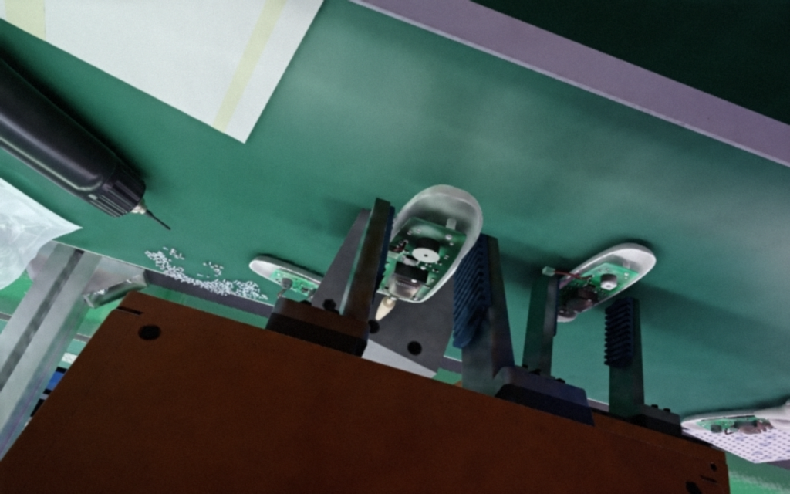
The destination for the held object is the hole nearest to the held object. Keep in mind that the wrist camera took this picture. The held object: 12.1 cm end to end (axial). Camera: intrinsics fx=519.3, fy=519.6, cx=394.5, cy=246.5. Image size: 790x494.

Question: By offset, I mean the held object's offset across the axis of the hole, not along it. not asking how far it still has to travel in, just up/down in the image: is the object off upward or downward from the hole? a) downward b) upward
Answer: b
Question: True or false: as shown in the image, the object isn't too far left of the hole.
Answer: True
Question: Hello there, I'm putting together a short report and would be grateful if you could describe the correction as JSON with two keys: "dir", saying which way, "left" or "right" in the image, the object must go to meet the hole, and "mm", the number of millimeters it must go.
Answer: {"dir": "left", "mm": 1.0}
